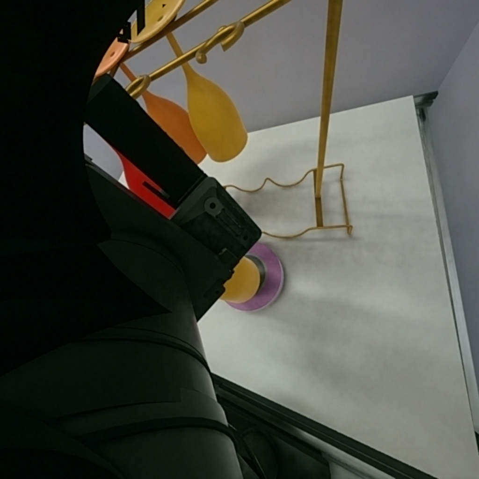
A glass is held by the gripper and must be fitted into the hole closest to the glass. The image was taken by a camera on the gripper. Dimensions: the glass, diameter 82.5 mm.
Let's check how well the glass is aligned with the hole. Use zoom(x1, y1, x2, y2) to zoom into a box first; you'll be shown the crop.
zoom(200, 220, 320, 340)
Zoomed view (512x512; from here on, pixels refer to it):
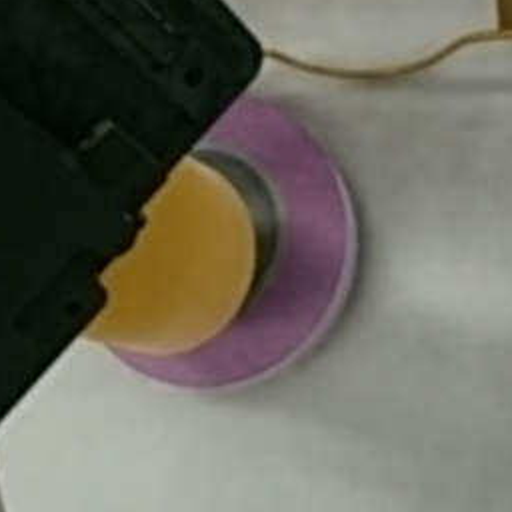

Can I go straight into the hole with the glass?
No. Move the glass 16 mm toward the top of the picture and 11 mm to the far side. Then push it straight in.
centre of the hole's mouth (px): (196, 228)
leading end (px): (162, 251)
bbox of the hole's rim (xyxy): [122, 149, 277, 313]
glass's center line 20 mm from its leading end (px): (143, 244)
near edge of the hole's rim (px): (271, 261)
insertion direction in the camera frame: [0.37, 0.35, 0.86]
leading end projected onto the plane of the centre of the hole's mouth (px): (203, 267)
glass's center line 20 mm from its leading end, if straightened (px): (143, 244)
